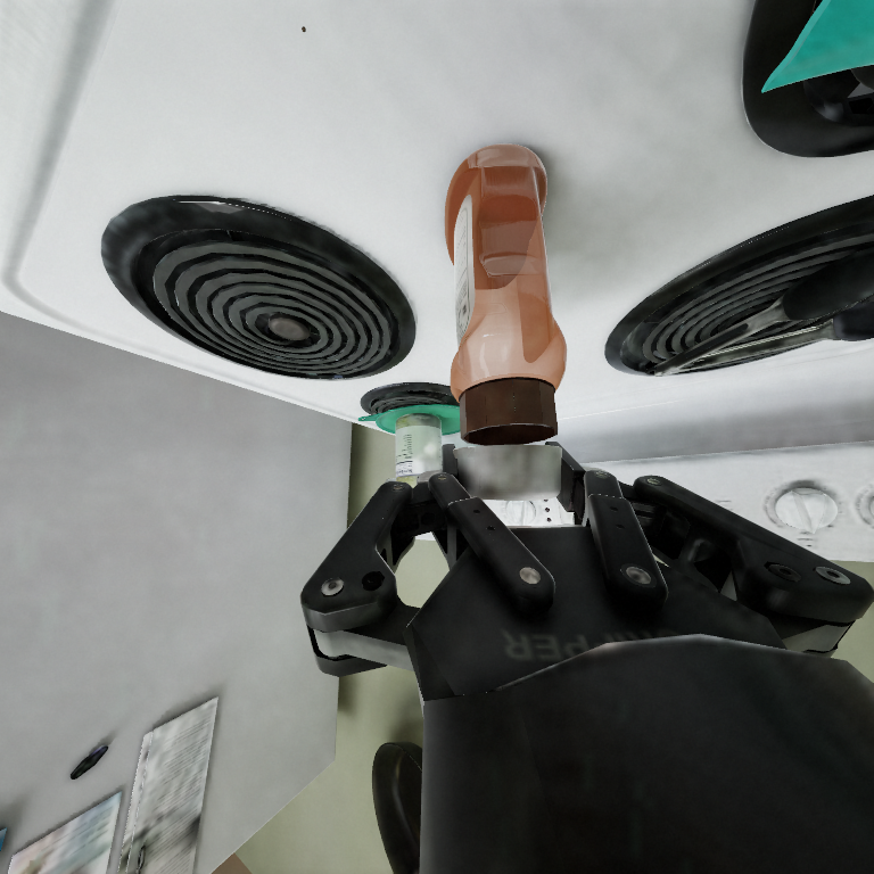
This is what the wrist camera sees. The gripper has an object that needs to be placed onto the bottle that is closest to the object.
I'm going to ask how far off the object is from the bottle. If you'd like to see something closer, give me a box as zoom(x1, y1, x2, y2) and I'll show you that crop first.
zoom(400, 360, 570, 530)
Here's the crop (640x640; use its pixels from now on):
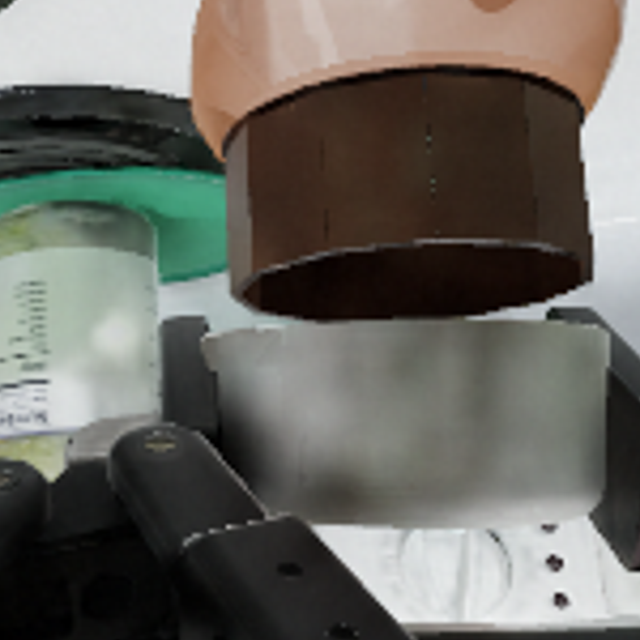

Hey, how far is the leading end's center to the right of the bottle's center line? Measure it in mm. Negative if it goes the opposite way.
-2.1

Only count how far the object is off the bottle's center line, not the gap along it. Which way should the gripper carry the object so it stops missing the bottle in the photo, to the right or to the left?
It should carry it to the right.

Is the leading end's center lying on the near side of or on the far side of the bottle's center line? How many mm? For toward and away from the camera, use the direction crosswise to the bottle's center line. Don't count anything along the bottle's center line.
Hard to tell from this view: somewhere between 2.0 mm to the far side and 13.0 mm to the far side. A closer look or another angle would help.

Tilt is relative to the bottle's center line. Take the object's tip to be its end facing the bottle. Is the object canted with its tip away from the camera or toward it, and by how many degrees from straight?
Tip toward the camera, 7°

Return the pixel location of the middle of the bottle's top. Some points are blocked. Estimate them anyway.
(408, 289)

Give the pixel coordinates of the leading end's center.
(395, 335)

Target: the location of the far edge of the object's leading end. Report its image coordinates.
(398, 348)

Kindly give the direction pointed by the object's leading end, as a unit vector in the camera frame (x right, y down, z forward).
[0.00, -0.99, 0.12]

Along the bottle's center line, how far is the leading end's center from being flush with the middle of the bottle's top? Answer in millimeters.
5.2 mm

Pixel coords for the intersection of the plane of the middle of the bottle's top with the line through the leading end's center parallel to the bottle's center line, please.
(393, 299)

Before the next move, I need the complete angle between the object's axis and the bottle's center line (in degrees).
7
